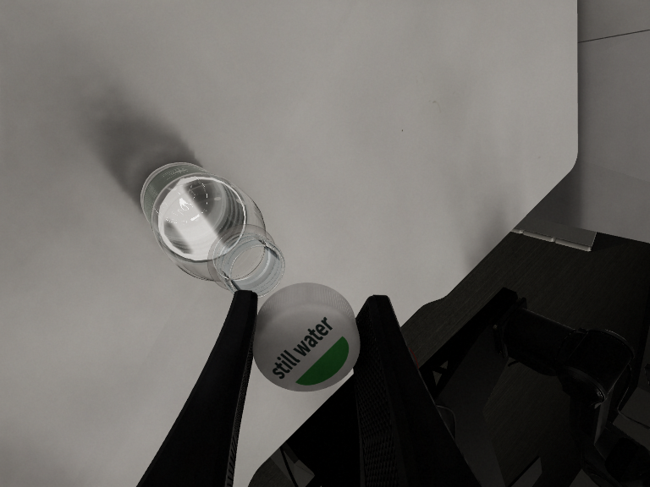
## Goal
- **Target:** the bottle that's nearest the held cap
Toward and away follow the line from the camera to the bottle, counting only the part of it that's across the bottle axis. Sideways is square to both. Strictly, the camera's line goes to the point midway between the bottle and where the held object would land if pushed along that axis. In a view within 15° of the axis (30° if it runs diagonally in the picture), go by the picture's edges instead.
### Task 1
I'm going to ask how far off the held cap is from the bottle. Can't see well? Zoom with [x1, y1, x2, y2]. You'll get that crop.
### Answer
[180, 220, 390, 430]
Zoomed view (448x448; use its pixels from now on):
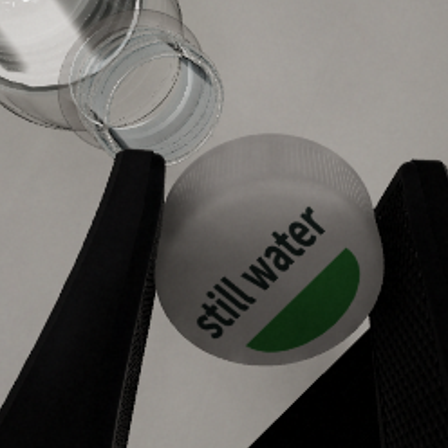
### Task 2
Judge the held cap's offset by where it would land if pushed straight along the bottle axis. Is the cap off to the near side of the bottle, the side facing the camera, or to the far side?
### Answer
far
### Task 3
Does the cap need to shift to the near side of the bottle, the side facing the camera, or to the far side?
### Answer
near
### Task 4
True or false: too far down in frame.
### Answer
True
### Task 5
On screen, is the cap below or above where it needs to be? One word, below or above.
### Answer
below
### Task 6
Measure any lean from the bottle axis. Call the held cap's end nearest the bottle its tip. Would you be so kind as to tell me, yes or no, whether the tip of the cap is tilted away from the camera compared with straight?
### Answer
Yes
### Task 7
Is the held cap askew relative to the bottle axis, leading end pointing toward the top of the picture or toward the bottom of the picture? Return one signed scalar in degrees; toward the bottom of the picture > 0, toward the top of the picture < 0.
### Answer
-23
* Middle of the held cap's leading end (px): [268, 227]
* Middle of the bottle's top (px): [165, 111]
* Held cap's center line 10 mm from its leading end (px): [270, 270]
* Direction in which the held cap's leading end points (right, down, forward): [-0.08, -0.35, 0.93]
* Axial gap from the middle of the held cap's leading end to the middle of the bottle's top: 4.20 cm
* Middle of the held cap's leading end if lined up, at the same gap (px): [270, 211]
